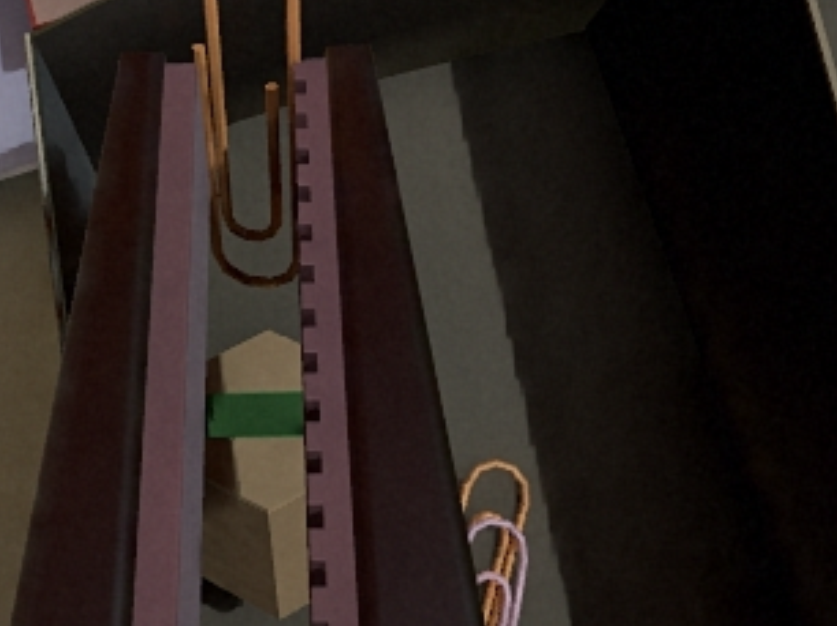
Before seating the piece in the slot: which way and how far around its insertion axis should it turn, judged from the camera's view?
counterclockwise 11°
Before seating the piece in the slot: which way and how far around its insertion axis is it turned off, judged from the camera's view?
clockwise 11°
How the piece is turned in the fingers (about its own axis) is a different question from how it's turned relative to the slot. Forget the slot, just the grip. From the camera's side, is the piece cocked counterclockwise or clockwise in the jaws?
clockwise
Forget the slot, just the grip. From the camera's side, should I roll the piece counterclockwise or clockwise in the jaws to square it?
counterclockwise
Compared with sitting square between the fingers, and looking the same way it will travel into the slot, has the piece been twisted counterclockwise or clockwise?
clockwise
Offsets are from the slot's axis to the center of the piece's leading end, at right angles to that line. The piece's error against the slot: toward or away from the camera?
Away
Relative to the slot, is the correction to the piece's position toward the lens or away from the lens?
Toward the lens
